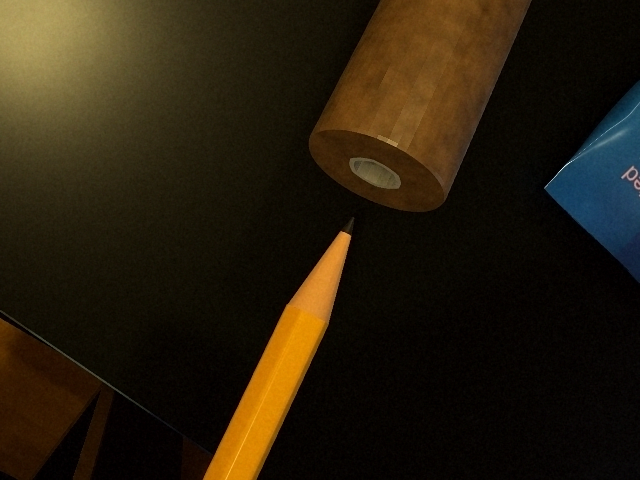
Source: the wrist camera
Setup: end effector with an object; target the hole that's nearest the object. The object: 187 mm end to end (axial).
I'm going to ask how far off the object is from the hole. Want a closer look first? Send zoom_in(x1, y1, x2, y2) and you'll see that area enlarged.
zoom_in(170, 50, 480, 360)
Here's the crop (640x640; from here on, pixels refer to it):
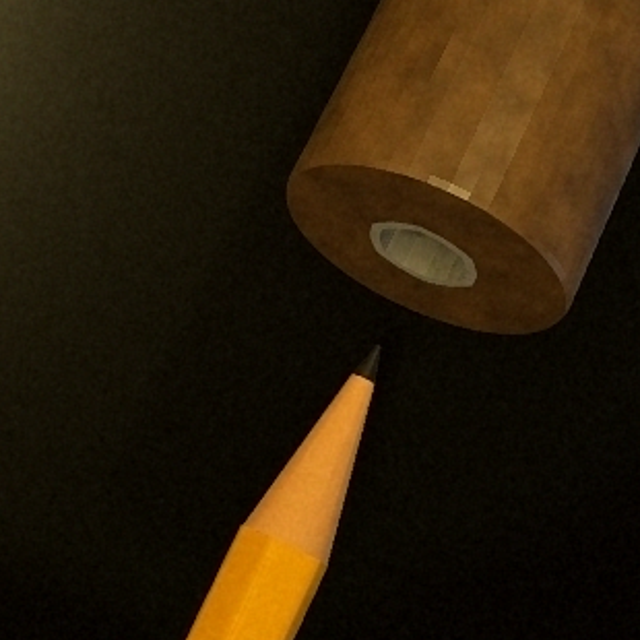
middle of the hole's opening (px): [422, 255]
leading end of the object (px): [378, 345]
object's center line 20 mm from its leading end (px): [267, 582]
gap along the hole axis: 10 mm
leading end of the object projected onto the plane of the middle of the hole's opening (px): [430, 236]
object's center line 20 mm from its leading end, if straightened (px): [267, 579]
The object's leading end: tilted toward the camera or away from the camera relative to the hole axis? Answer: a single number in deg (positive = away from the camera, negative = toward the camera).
-7
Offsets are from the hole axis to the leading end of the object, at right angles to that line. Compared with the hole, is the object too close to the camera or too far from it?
Too close
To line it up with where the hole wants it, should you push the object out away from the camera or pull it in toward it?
Push out
